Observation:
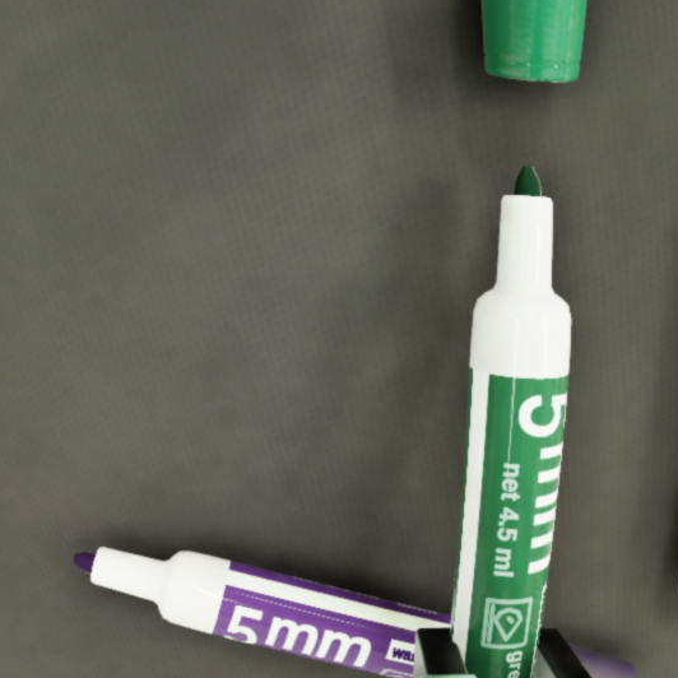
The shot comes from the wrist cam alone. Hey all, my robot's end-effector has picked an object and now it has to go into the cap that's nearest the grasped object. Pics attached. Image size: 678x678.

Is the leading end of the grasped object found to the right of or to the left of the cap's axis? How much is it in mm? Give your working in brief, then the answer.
Leading end at [527, 166], cap at [531, 75]
Gap along the axis ≈ 15.6 mm
Pushed straight in, it lands at [532, 76]
Its miss has a component of 0.6 px to the right
Scale that way ≈ 6.08 px/mm
Offset = 0.6 / 6.08 = 0.1 mm
So: right, 0.1 mm

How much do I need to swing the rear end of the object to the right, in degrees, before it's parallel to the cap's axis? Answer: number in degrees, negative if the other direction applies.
-2

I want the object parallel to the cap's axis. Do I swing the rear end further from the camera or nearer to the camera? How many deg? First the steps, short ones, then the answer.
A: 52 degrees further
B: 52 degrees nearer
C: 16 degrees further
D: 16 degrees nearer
Leading end at [527, 166]
50 mm back along its center line: [513, 451]
If it were straight, that would be at [506, 420]
The difference has a component of 38.8 px nearer to the camera
At about 2.76 px/mm, that's 38.8 / 2.76 = 14.1 mm
Its rear end leans asin(14.1 / 50) = 16° that way, so its leading end points further from the camera
So: C

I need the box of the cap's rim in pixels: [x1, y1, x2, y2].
[490, 70, 572, 81]

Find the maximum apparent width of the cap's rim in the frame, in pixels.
82 px

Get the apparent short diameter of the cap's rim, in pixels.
9 px

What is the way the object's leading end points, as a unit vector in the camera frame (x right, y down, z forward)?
[0.00, -0.94, -0.34]

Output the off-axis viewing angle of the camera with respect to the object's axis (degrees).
87 degrees

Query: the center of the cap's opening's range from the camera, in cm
14.6 cm

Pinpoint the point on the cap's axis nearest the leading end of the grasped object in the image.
[527, 164]

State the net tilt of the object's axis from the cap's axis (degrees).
16 degrees
